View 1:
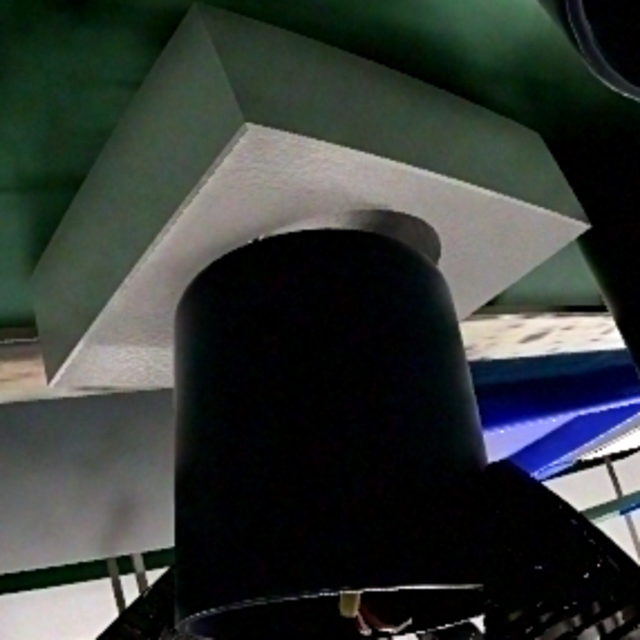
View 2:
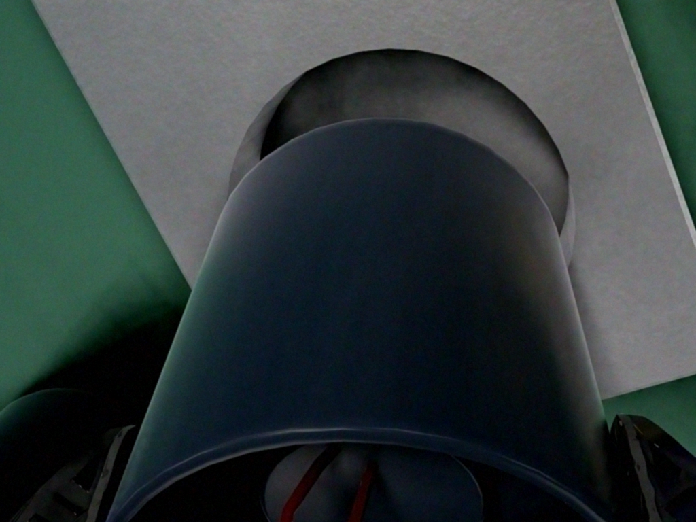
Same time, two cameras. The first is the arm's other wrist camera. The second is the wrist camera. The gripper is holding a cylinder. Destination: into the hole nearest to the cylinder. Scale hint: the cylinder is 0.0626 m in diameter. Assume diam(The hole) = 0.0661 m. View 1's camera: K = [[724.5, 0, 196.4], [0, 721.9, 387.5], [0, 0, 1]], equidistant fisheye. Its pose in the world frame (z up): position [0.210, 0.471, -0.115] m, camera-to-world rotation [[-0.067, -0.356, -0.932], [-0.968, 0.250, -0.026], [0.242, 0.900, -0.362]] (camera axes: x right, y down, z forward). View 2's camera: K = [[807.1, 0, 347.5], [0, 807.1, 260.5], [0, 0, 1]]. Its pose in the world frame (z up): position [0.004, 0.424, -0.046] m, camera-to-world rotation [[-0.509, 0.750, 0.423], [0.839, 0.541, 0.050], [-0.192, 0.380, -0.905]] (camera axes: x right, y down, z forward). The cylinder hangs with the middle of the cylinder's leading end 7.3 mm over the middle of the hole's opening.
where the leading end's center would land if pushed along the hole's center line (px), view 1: (302, 286)
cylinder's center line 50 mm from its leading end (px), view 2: (372, 487)

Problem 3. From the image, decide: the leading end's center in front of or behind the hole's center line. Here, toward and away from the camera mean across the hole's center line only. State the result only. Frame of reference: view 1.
in front
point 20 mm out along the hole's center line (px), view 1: (337, 370)
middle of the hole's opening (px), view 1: (311, 294)
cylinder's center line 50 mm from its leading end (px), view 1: (336, 528)

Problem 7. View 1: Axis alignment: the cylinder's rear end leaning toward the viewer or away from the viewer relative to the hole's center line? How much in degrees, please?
toward, 10°

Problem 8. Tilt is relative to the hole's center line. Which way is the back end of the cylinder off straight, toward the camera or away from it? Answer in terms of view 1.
Toward the camera, by 10°.
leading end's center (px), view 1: (312, 314)

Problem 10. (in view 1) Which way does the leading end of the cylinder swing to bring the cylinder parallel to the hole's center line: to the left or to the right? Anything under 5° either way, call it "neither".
left

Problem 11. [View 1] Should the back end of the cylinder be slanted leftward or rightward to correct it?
It should be slanted rightward.
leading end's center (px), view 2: (385, 268)
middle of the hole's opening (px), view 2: (394, 227)
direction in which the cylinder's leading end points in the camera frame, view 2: [0.07, -0.58, 0.81]
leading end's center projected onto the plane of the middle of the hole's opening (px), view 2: (390, 253)

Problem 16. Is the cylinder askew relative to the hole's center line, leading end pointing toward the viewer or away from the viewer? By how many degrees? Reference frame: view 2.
toward, 10°

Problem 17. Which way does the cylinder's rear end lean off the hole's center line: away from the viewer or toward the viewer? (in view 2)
away
